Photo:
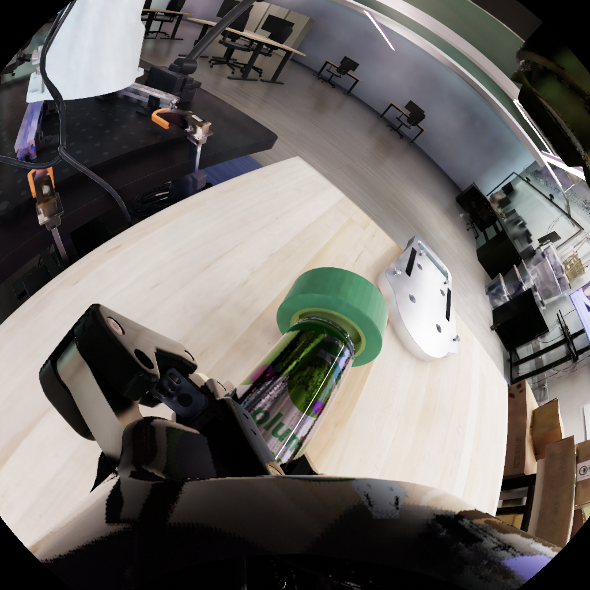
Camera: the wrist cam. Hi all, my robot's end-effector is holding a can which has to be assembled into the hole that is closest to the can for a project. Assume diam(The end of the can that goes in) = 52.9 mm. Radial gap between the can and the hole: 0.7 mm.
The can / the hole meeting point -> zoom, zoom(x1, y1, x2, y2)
zoom(210, 240, 430, 460)
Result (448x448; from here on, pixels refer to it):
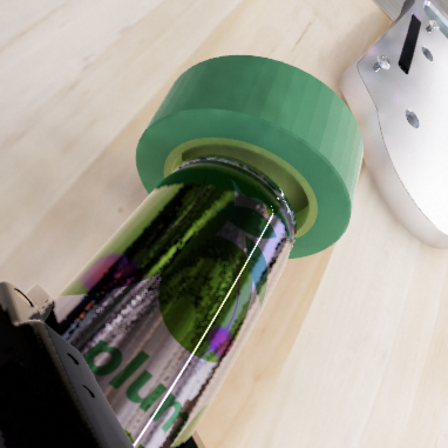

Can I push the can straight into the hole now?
Not yet. Tilt the can's rear end 8° right and 11° to the far side, pivoting on its leading end. Then guide it straight in.
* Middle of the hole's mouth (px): (238, 196)
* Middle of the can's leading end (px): (229, 213)
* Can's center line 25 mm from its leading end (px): (199, 259)
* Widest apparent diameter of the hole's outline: 144 px
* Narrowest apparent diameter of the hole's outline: 85 px
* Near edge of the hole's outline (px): (255, 152)
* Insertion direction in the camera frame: [0.38, -0.66, 0.65]
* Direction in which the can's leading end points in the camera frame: [0.48, -0.46, 0.75]
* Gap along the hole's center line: 9 mm
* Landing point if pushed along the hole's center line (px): (237, 195)
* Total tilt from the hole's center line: 14°
